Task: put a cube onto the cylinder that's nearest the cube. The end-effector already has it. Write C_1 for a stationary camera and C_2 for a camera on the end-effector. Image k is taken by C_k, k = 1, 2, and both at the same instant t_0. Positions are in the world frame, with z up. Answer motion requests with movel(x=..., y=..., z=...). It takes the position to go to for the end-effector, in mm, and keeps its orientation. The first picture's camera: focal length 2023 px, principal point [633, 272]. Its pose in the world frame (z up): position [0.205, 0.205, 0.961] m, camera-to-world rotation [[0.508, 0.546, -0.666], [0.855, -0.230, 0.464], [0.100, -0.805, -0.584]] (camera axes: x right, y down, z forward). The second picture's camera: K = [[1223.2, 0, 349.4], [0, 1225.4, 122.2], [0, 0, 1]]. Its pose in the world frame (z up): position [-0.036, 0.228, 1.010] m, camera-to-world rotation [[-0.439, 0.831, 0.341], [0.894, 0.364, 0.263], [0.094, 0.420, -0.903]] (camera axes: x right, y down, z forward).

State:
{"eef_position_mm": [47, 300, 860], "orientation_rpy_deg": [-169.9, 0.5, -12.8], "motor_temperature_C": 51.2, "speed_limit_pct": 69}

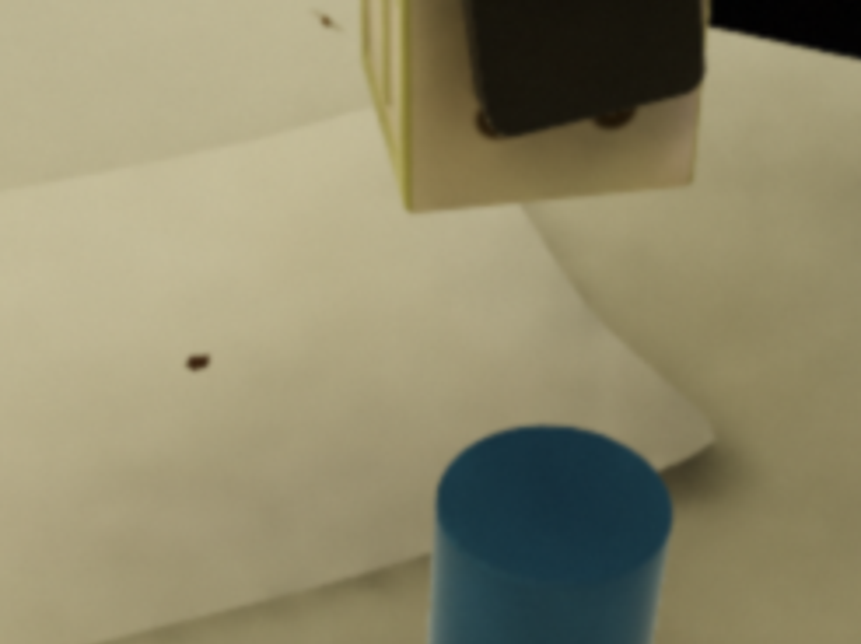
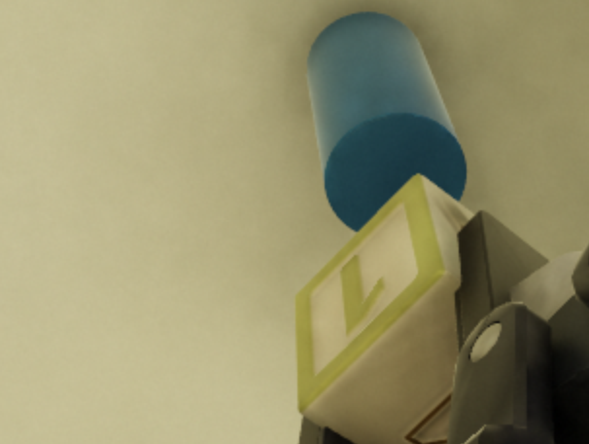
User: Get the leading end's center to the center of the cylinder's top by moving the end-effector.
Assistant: movel(x=53, y=305, z=809)
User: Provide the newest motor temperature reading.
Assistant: 51.2 C
